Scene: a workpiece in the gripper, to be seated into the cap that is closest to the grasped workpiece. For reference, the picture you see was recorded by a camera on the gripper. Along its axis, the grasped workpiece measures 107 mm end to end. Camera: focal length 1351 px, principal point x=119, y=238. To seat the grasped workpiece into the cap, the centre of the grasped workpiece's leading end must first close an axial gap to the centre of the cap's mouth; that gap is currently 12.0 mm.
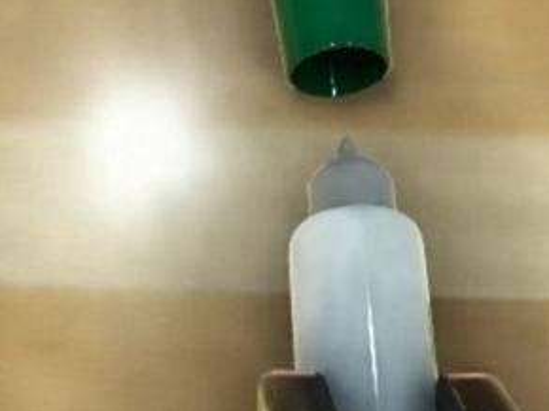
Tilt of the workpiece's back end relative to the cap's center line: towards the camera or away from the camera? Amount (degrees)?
towards, 6°
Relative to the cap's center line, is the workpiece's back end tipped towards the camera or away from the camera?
towards
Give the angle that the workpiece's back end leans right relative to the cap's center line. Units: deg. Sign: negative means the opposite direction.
-2
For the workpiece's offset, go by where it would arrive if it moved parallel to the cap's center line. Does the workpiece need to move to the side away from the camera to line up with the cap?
Yes
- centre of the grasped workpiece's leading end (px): x=346, y=138
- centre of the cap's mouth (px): x=338, y=72
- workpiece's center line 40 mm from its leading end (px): x=368, y=407
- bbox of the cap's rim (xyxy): [291, 46, 386, 95]
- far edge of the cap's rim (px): x=341, y=94
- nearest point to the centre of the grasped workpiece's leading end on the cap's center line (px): x=348, y=145
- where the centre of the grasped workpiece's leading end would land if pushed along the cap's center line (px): x=336, y=64
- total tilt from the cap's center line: 6°
